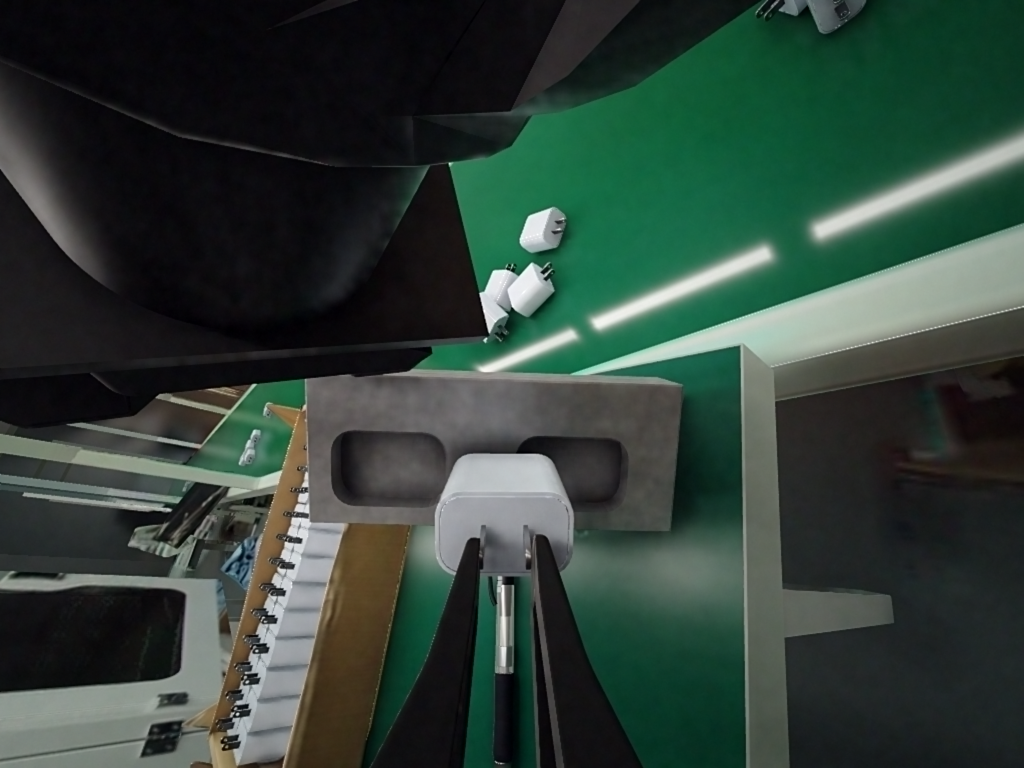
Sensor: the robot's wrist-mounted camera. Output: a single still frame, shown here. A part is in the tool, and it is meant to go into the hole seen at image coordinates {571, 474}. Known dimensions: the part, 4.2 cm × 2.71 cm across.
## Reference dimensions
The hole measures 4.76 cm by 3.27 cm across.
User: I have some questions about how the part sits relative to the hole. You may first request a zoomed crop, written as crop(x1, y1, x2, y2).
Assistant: crop(320, 290, 770, 740)
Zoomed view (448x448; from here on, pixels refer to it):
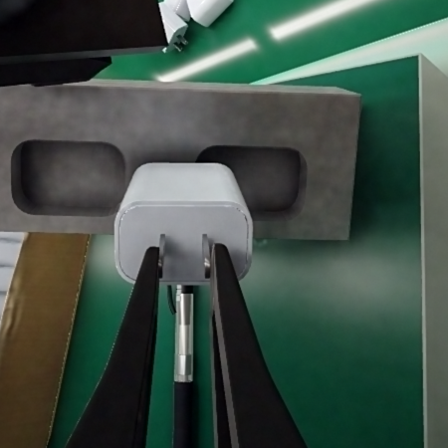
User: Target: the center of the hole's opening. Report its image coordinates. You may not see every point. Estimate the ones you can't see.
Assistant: (250, 183)
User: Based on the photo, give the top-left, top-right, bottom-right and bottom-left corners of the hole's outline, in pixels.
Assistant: (195, 144), (308, 147), (303, 222), (192, 219)
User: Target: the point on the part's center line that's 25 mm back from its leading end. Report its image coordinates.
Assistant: (183, 219)
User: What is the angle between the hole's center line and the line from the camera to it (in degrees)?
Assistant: 22
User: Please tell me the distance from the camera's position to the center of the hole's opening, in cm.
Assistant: 17.6 cm
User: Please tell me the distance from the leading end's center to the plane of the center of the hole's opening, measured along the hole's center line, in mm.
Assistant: 5.6
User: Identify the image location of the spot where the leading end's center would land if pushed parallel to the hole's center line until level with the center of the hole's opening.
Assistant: (183, 189)
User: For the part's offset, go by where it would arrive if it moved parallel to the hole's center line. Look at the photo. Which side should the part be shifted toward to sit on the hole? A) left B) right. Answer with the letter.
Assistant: B
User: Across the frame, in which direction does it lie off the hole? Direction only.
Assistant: left
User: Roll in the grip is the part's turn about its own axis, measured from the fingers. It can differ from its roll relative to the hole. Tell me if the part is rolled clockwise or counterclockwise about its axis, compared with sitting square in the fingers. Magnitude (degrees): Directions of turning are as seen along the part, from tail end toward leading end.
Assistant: 2° counterclockwise
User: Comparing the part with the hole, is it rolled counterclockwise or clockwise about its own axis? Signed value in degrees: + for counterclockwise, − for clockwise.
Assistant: 1
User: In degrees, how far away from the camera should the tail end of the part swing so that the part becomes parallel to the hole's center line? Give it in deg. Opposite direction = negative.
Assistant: 2
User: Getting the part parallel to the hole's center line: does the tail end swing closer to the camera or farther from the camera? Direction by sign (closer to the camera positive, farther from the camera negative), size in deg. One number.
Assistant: -2
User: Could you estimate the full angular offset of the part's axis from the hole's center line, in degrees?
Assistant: 2
